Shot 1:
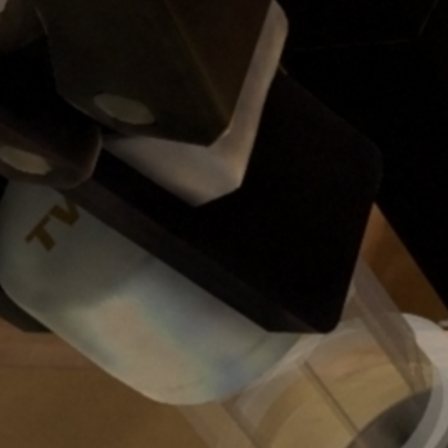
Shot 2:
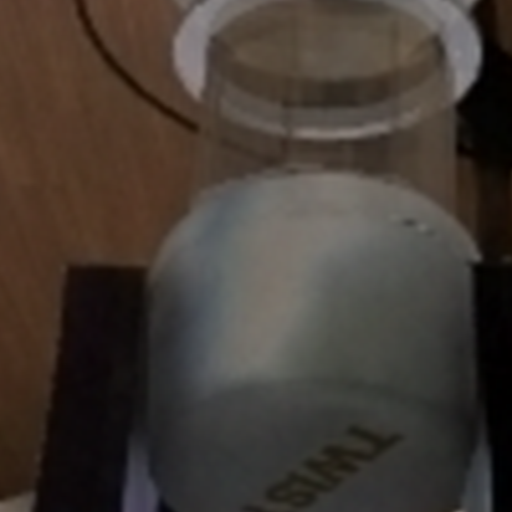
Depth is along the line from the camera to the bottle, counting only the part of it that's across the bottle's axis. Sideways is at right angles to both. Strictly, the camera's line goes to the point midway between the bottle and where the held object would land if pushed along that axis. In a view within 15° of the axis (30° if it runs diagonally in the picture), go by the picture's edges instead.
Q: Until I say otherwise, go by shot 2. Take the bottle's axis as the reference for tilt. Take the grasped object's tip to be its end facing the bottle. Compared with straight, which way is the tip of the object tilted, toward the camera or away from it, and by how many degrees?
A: Away from the camera, 15°
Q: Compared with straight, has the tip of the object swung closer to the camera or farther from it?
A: farther
